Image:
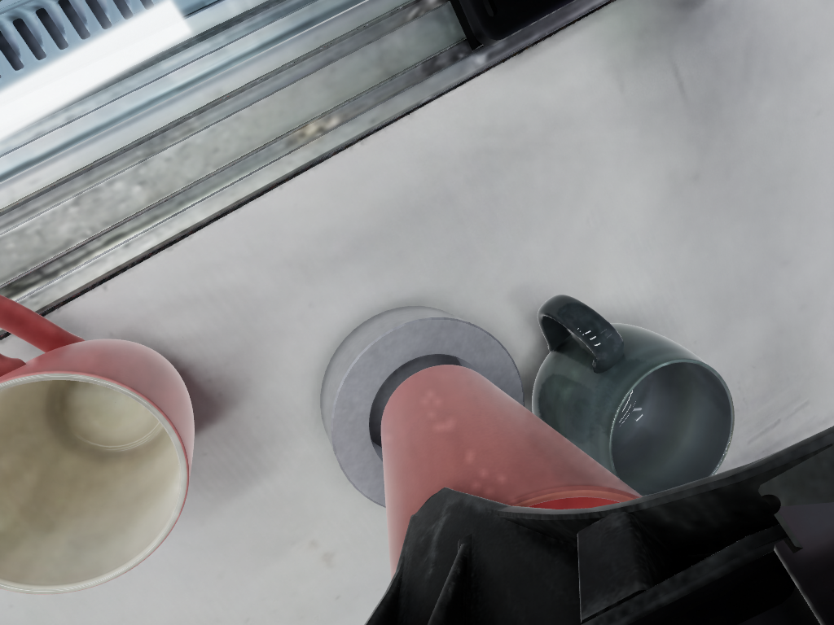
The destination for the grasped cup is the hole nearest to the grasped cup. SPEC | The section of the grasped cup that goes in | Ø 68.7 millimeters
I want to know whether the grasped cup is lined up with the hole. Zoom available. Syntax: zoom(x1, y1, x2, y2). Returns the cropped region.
zoom(300, 230, 590, 520)
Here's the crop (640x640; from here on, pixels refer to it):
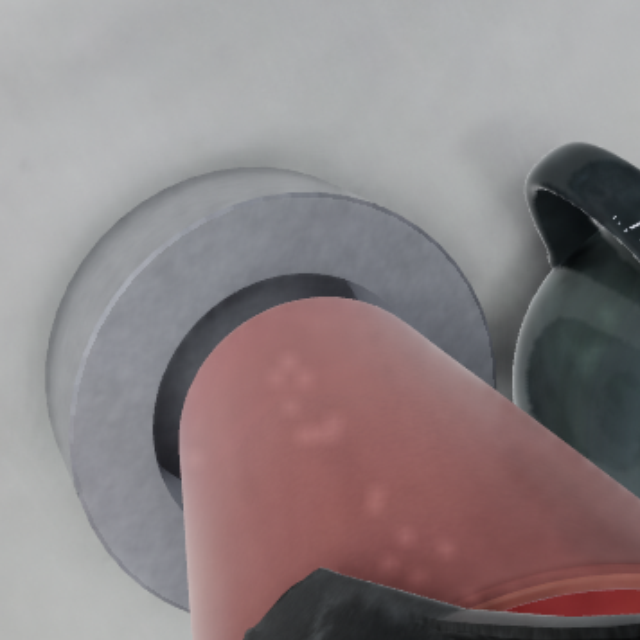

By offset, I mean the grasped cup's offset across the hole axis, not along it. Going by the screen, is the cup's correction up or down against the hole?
The correction is down on the screen.
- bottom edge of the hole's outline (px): (294, 550)

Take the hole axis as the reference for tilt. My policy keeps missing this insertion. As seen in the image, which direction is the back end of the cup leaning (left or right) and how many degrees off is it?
Left, 6 degrees
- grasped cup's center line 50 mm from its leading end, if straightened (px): (403, 513)
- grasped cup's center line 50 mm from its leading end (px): (377, 540)
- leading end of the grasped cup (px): (312, 421)

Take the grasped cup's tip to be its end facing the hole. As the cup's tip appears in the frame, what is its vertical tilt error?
Tip tilted up

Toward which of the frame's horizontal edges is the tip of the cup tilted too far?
Toward the top edge
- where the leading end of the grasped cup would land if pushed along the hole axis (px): (277, 385)
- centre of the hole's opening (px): (294, 414)
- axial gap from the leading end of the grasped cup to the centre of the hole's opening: 25 mm
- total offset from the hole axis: 9 mm
